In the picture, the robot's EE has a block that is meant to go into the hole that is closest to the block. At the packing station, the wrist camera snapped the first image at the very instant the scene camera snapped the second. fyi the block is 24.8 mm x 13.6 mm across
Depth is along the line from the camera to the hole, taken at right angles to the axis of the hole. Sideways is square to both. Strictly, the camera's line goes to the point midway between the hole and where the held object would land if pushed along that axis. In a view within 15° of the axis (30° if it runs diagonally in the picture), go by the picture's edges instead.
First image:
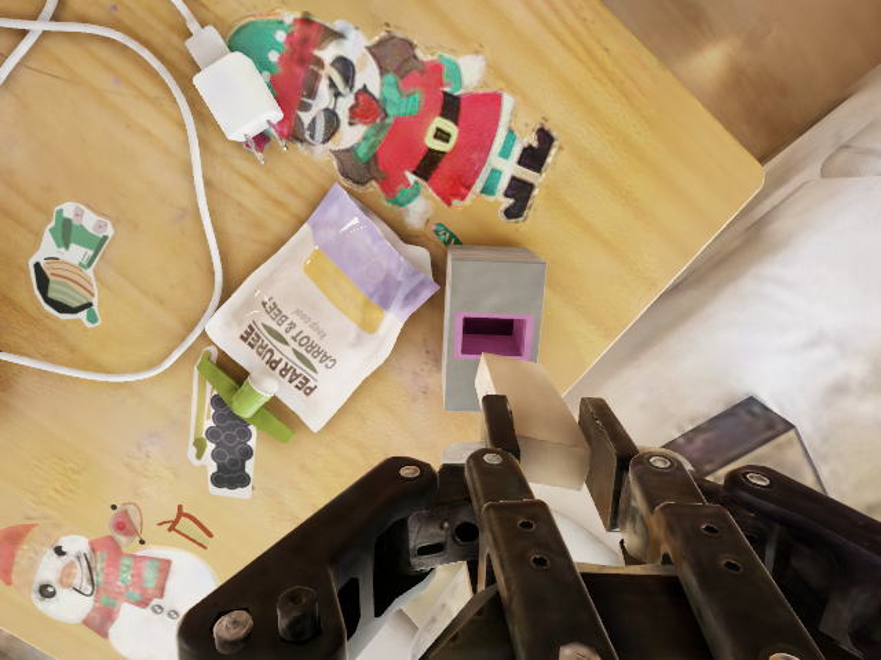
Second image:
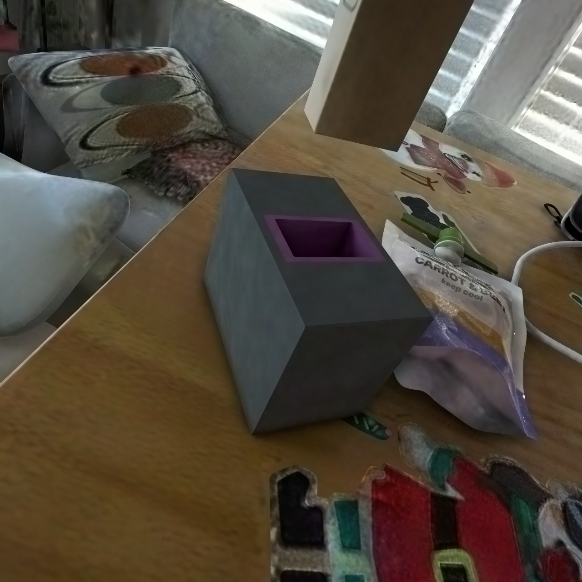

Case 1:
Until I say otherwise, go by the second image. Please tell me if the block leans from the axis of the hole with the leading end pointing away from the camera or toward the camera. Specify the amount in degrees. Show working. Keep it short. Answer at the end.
If it were straight, the block would be seen about 71° from end-on
It's seen about 71° from end-on
Its rear end leans 71 - 71 = 0°
Answer: 0°

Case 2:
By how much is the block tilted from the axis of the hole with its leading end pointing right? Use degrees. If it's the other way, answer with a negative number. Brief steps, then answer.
Leading end at [350, 131]
30 mm back along its center line: [401, 8]
If it were straight, that would be at [401, 8]
The difference has a component of 0.1 px right
At about 4.39 px/mm, that's 0.1 / 4.39 = 0.0 mm
Its rear end leans asin(0.0 / 30) = 0° that way
Answer: 0

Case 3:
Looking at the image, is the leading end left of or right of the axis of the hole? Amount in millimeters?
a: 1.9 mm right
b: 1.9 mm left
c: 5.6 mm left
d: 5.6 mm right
c

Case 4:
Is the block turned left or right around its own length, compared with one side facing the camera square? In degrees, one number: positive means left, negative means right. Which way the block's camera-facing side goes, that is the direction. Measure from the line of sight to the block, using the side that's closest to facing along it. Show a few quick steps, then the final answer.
Across its leading end, its midline runs from [308, 121] to [389, 140]
Square to the camera, that would run from [308, 113] to [392, 149]
So it's rolled about 25° right
Answer: -25

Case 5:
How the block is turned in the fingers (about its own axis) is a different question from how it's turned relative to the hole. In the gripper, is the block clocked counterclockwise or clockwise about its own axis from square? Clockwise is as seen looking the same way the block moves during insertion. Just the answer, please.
clockwise

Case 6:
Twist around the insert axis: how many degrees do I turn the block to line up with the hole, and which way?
10°, counterclockwise

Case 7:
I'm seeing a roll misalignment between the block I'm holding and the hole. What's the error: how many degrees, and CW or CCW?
10° CW

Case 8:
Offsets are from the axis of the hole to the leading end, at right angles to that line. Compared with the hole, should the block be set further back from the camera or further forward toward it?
Further forward

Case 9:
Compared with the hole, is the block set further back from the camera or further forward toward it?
Further back
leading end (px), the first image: [508, 373]
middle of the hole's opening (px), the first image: [493, 336]
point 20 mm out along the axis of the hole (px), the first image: [499, 350]
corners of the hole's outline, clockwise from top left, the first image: [463, 316], [526, 319], [523, 356], [460, 354]
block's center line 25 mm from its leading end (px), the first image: [517, 396]
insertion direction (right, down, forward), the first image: [-0.02, -0.27, 0.96]
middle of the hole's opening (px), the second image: [325, 238]
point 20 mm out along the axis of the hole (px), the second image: [350, 183]
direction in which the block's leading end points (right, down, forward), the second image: [-0.30, 0.70, 0.65]
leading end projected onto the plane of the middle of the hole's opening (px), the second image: [311, 226]
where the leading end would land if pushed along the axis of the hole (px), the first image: [498, 349]
